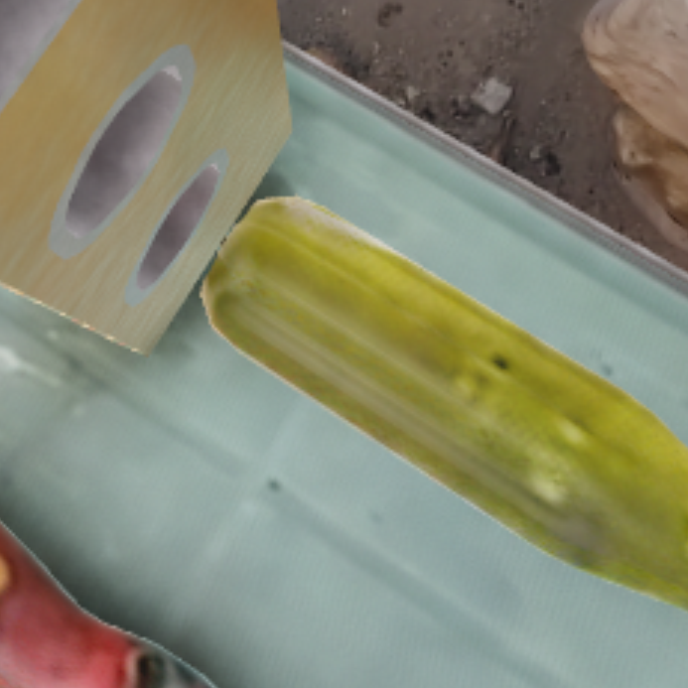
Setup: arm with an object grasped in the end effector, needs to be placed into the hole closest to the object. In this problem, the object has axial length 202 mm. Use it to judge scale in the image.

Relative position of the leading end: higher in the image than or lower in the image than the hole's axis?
Lower
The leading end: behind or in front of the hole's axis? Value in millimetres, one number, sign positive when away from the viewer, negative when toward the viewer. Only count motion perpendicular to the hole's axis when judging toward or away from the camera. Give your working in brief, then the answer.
Leading end at (233, 249), hole at (126, 152)
Gap along the axis ≈ 14.4 mm
Pushed straight in, it lands at (131, 185)
Its miss has a component of 21.9 px away from the viewer
Scale that way ≈ 2.36 px/mm
Offset = 21.9 / 2.36 = 9.3 mm
Answer: 9.3
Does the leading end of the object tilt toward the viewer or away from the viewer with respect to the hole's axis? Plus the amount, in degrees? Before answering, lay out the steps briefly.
If it were straight, the object would be seen about 81° from end-on
It's seen about 78° from end-on
Its back end leans 81 - 78 = 3° toward the viewer, so its leading end points away from the viewer
Answer: 3 degrees away
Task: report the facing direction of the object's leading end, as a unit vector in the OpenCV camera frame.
[-0.84, -0.48, 0.25]
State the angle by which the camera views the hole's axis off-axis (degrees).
74
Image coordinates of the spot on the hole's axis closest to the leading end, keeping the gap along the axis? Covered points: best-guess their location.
(236, 220)
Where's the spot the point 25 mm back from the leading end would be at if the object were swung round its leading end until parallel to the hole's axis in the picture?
(422, 367)
